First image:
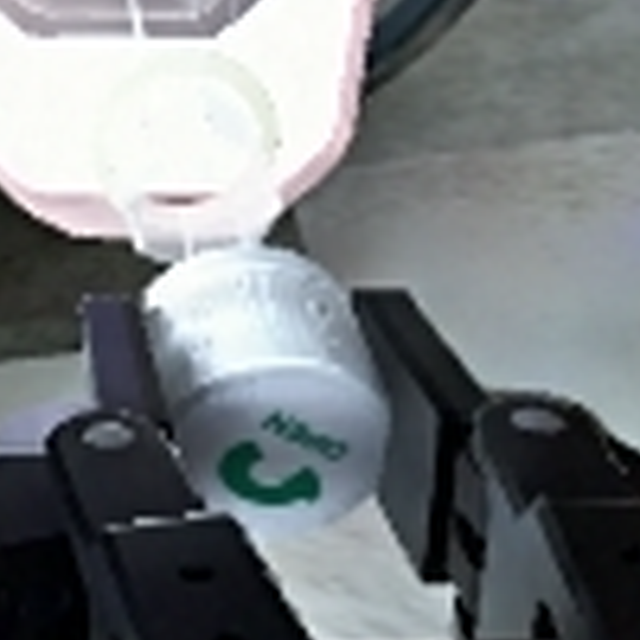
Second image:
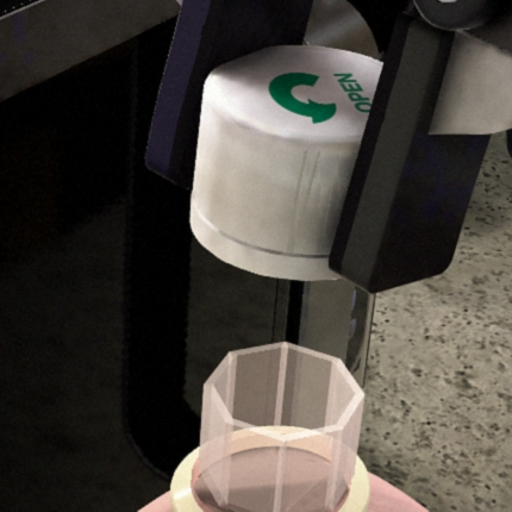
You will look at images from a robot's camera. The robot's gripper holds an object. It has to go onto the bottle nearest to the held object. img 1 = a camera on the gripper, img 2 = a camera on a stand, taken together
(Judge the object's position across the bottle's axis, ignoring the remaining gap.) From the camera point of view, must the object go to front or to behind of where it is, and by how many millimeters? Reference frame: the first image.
To front, 2.0 mm
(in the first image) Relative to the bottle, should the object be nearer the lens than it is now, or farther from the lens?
Nearer
